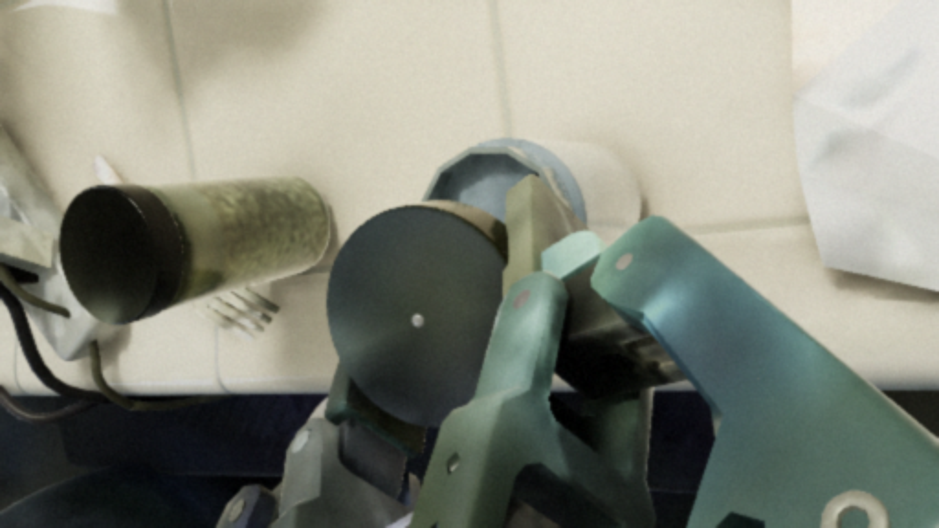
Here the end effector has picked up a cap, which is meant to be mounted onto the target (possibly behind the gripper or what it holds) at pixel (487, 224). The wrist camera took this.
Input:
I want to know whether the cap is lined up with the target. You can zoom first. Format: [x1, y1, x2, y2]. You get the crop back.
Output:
[130, 0, 610, 480]
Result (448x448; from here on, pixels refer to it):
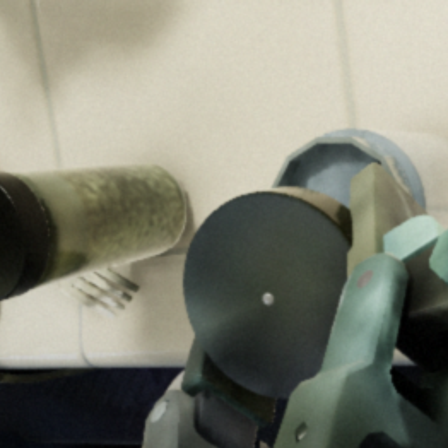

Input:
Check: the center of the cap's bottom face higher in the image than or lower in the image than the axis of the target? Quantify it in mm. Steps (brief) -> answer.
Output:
Leading end at [295, 285], target at [333, 209]
Gap along the axis ≈ 28.6 mm
Pushed straight on, it lands at [344, 264]
Its miss has a component of 55.8 px toward the bottom of the picture
Scale that way ≈ 3.82 px/mm
Offset = 55.8 / 3.82 = 14.6 mm
So: 14.6 mm lower

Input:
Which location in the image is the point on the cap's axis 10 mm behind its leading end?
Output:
[274, 296]

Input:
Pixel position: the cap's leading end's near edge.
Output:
[384, 259]

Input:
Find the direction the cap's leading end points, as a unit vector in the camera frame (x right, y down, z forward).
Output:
[0.42, -0.17, 0.89]

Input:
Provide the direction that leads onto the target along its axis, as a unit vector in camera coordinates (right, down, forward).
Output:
[0.42, -0.14, 0.90]

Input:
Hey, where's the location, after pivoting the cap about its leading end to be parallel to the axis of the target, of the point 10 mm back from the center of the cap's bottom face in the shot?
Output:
[274, 294]
